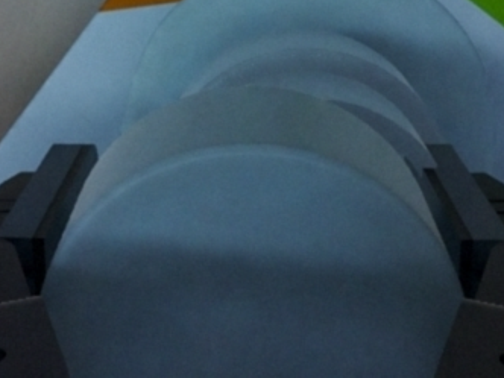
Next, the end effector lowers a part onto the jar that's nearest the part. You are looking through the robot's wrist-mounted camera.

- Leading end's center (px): (250, 259)
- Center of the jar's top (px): (312, 237)
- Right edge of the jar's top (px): (458, 224)
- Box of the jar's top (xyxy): [168, 100, 456, 368]
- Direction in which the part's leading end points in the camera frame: [0.04, -0.23, 0.97]
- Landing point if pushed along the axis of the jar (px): (250, 238)
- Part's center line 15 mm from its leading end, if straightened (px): (251, 308)
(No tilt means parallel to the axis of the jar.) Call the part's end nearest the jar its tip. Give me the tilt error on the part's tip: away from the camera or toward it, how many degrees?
Toward the camera, 4°
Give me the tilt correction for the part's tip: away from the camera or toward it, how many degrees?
Away from the camera, 4°
